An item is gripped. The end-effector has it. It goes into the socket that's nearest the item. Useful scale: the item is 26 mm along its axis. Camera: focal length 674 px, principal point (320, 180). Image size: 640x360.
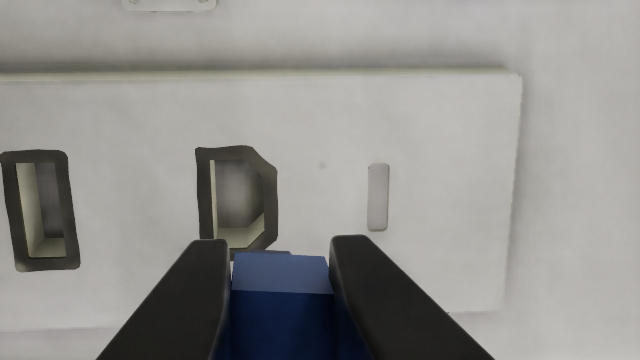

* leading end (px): (272, 304)
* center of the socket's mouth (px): (237, 205)
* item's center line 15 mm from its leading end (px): (276, 343)
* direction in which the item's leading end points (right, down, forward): [-0.09, -0.16, 0.98]
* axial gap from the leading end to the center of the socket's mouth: 32.1 mm
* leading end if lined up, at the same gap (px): (229, 279)
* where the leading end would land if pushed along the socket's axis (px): (270, 225)

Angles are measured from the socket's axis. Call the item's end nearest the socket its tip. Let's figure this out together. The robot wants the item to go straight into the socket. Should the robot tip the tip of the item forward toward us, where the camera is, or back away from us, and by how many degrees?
Forward toward us, 9 degrees.

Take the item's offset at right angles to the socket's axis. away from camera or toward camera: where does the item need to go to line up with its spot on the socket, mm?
toward camera, 3.9 mm

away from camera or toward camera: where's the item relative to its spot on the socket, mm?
away from camera, 3.9 mm

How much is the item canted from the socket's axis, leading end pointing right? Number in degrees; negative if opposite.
0
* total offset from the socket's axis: 7.6 mm
